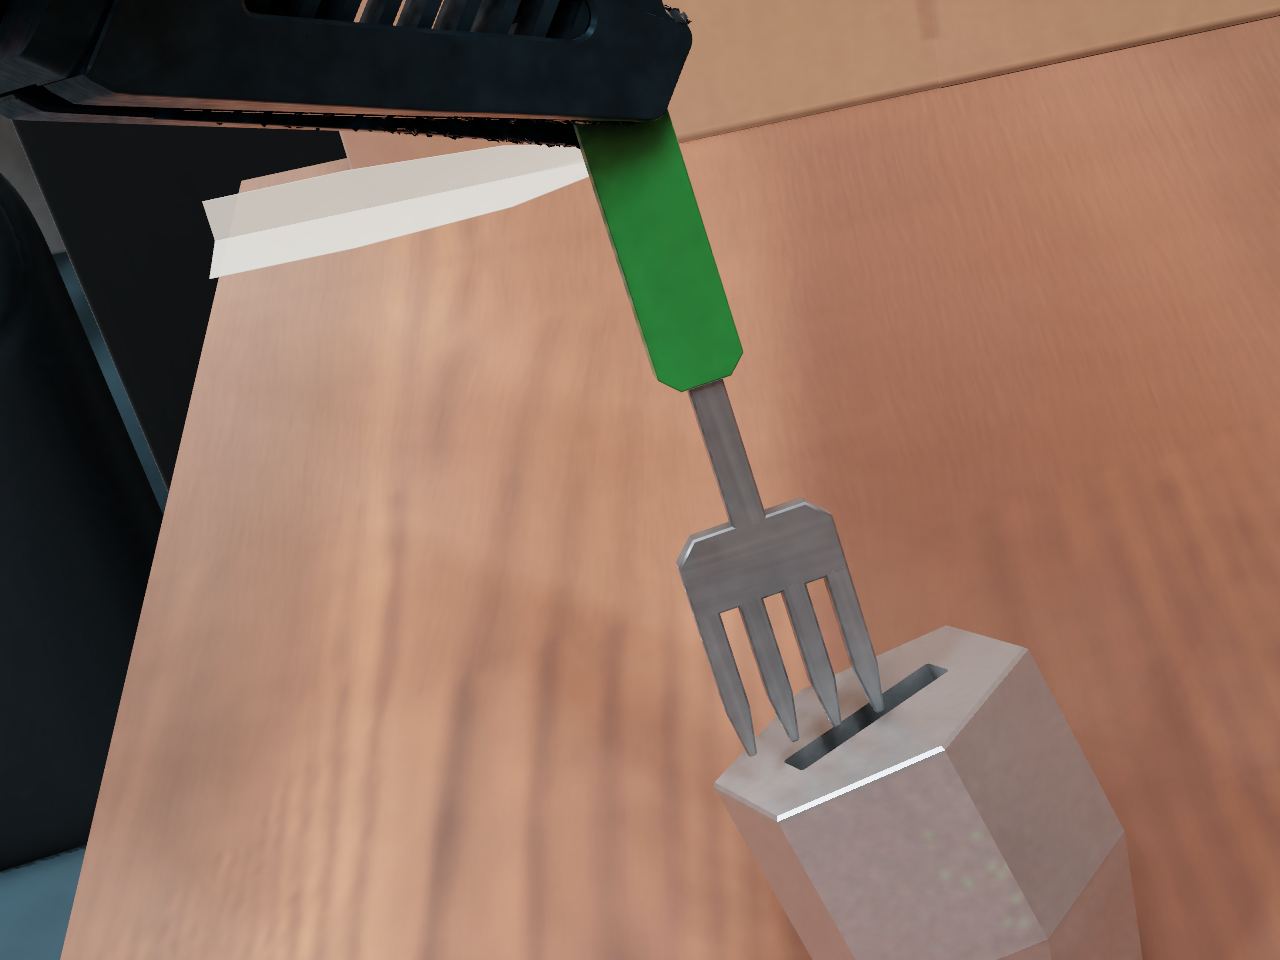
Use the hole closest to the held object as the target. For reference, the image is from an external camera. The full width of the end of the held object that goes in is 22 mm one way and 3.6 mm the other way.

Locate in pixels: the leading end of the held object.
(814, 730)
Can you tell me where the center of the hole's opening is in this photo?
(865, 715)
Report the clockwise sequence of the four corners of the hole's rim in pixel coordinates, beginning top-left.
(782, 761), (927, 662), (949, 670), (802, 771)
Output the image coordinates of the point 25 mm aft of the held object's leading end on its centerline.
(762, 565)
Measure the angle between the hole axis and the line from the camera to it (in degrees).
70
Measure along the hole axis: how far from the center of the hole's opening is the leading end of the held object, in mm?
2.9 mm
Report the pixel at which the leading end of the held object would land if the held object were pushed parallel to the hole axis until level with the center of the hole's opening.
(824, 747)
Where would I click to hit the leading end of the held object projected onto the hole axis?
(856, 698)
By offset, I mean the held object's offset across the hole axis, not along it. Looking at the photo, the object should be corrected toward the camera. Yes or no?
No
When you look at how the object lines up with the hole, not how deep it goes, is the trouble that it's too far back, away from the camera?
No
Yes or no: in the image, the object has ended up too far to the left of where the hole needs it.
Yes
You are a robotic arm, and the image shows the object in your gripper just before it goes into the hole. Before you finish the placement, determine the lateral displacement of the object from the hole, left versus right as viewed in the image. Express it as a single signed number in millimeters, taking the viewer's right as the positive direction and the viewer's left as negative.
-7.2 mm
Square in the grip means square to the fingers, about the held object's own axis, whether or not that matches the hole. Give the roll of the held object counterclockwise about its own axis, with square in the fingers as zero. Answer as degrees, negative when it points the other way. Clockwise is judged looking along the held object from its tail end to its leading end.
-20
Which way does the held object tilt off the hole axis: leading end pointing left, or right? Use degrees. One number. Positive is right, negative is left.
-11
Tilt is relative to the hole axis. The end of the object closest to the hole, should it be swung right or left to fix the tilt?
It should be swung right.
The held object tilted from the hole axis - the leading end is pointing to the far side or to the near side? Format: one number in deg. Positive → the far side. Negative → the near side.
1
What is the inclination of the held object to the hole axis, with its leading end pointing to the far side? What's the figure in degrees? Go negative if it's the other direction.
1
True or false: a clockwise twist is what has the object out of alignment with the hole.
True
